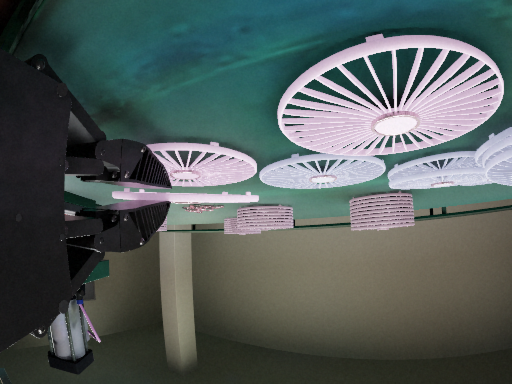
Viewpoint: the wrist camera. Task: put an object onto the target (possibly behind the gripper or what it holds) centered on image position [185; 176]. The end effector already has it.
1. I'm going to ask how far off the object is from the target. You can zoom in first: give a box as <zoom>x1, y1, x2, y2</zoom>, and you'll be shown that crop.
<zoom>110, 80, 320, 290</zoom>
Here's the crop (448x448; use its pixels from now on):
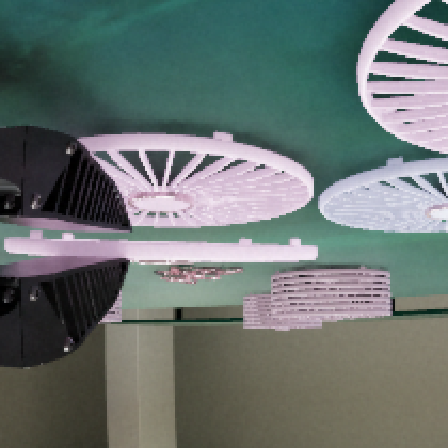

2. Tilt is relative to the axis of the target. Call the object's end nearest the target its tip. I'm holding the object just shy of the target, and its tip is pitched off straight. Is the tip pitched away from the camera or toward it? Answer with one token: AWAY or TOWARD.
TOWARD

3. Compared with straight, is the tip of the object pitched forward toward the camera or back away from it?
The tip is pitched forward toward the camera.

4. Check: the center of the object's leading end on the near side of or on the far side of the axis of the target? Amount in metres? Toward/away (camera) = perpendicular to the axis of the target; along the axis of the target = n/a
Unclear from this view: somewhere between 0.0150 m to the near side and 0.0040 m to the far side. I'd look again from closer, or from another side.
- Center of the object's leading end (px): [161, 235]
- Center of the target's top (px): [160, 206]
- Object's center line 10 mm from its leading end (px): [160, 257]
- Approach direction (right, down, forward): [-0.02, -0.99, 0.17]
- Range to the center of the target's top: 26.0 cm
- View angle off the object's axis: 89.6°
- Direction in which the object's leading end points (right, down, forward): [0.03, -1.00, 0.01]
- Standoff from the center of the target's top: 0.0143 m
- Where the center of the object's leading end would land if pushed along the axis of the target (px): [162, 204]
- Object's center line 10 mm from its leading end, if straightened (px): [160, 257]
